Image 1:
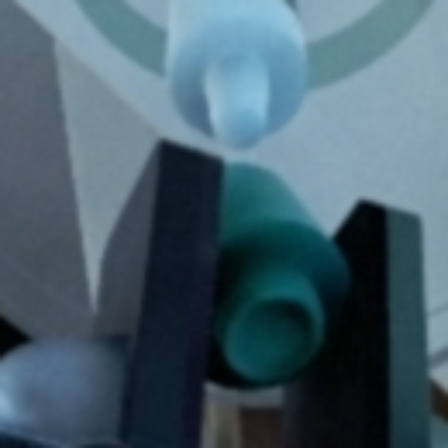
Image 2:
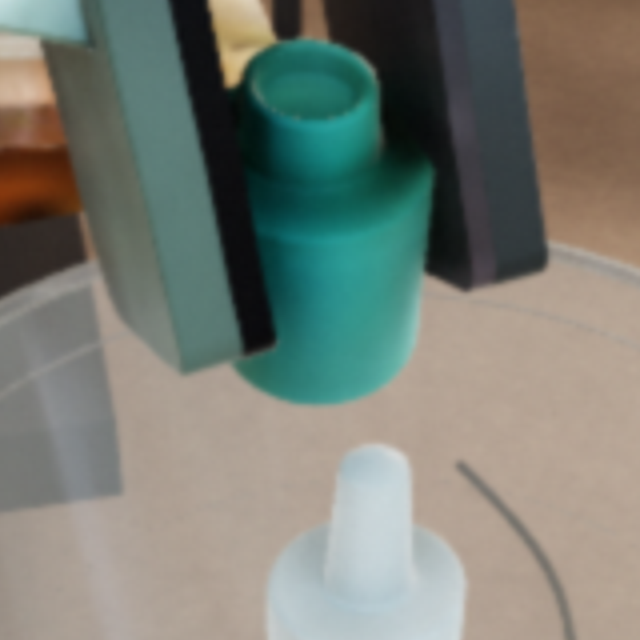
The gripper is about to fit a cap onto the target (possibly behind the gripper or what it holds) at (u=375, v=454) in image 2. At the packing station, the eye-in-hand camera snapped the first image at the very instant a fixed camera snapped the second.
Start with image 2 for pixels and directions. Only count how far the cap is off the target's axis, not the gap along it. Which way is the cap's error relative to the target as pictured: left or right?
Left
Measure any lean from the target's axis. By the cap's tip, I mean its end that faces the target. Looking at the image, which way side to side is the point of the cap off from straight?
Right
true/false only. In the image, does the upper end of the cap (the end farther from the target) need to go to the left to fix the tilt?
false
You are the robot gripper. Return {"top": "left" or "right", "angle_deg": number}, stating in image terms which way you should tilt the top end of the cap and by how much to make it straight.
{"top": "right", "angle_deg": 2}
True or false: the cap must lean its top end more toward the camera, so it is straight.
False
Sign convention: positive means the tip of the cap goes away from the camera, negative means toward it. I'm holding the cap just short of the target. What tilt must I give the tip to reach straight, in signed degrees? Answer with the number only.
-13
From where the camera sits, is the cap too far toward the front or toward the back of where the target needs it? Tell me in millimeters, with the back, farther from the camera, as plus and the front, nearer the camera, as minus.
+7.5 mm
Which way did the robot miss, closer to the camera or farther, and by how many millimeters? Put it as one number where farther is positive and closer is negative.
+7.5 mm
